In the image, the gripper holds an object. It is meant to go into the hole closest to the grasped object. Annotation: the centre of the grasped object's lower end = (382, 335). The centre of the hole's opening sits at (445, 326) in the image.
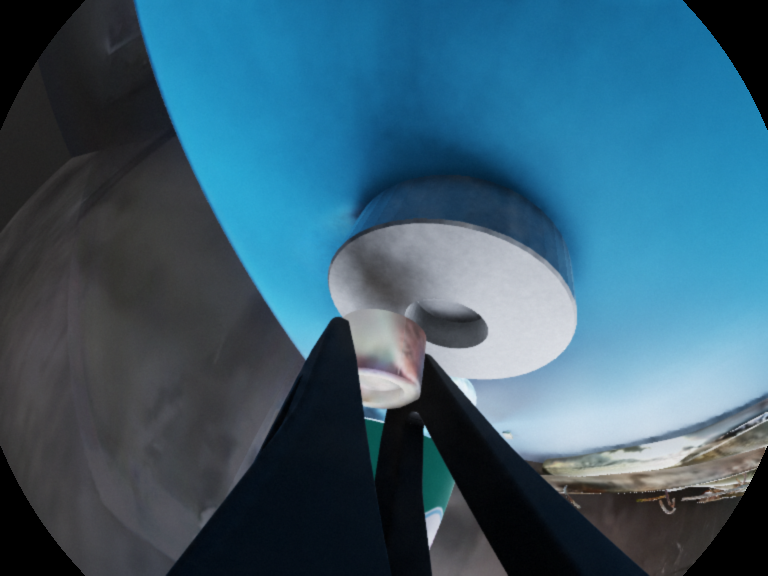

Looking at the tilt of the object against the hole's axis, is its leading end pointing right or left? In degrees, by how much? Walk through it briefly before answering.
Leading end at (382, 335)
10 mm back along its center line: (375, 372)
If it were straight, that would be at (367, 371)
The difference has a component of 7.6 px right
At about 4.33 px/mm, that's 7.6 / 4.33 = 1.8 mm
Its tail end leans asin(1.8 / 10) = 10° that way, so its leading end points left
=> Left, 10 degrees
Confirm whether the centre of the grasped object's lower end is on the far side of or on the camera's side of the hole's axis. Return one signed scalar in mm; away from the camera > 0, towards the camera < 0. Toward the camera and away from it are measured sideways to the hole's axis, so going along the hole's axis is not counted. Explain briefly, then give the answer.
Leading end at (382, 335), hole at (445, 326)
Gap along the axis ≈ 8.3 mm
Pushed straight in, it lands at (392, 309)
Its miss has a component of 0.1 px towards the camera
Scale that way ≈ 2.02 px/mm
Offset = 0.1 / 2.02 = 0.0 mm
=> 0.0
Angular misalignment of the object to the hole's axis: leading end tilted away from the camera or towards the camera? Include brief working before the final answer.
If it were straight, the object would be seen about 64° from end-on
It's seen about 59° from end-on
Its tail end leans 64 - 59 = 5° towards the camera, so its leading end points away from the camera
=> Away
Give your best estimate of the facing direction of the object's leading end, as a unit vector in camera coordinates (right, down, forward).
[0.16, -0.75, 0.65]
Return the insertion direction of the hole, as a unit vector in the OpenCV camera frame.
[0.33, -0.75, 0.57]
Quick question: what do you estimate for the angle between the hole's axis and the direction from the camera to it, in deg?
58 degrees
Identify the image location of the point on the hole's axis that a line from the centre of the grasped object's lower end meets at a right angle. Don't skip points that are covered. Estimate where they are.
(437, 354)
